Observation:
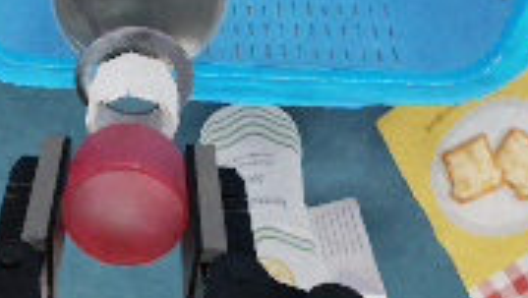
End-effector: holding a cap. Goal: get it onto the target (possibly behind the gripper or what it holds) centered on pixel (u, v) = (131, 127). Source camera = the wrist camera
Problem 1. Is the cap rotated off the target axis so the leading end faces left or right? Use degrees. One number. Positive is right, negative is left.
1
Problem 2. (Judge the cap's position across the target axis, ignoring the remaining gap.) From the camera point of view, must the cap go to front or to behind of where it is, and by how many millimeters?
To front, 7 mm
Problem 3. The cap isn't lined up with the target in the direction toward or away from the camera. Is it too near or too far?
Too far
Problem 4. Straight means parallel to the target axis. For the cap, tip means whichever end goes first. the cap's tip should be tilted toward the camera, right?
yes
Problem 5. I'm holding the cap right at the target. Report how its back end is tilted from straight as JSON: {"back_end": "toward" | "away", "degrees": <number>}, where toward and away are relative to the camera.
{"back_end": "toward", "degrees": 13}
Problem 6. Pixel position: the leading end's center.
(127, 174)
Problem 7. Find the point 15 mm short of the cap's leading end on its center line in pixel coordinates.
(125, 205)
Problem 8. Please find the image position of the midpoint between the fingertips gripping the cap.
(126, 183)
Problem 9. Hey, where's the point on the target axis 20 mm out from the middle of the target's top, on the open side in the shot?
(128, 179)
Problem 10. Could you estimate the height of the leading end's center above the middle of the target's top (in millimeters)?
10
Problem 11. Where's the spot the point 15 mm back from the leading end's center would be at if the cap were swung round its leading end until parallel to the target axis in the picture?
(125, 215)
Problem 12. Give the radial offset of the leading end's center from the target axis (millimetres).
7
